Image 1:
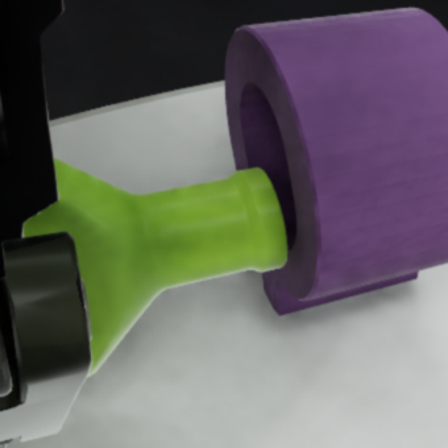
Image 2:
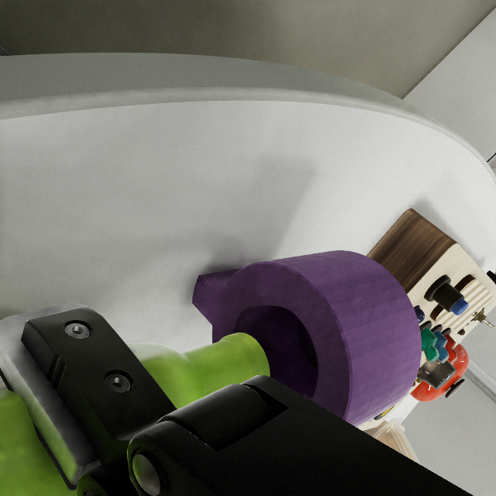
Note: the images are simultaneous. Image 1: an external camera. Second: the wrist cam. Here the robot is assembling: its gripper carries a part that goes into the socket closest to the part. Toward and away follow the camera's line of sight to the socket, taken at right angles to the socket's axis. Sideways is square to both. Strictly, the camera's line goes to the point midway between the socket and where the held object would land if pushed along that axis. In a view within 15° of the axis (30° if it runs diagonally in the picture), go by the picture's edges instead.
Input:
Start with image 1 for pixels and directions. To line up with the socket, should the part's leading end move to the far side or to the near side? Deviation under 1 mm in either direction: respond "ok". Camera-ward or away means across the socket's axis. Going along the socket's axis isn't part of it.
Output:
Far side
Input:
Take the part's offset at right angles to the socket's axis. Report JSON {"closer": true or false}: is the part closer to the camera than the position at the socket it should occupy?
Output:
{"closer": true}
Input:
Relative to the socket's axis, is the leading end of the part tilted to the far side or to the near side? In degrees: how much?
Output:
1° to the near side
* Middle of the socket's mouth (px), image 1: [267, 168]
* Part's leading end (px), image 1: [270, 217]
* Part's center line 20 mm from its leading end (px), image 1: [170, 239]
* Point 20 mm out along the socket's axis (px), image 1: [167, 187]
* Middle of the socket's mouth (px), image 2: [271, 357]
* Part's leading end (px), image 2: [246, 366]
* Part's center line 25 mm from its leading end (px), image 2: [179, 387]
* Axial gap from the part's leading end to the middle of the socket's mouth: 2 mm
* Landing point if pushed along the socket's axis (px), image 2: [251, 364]
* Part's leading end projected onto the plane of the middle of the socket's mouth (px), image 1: [279, 215]
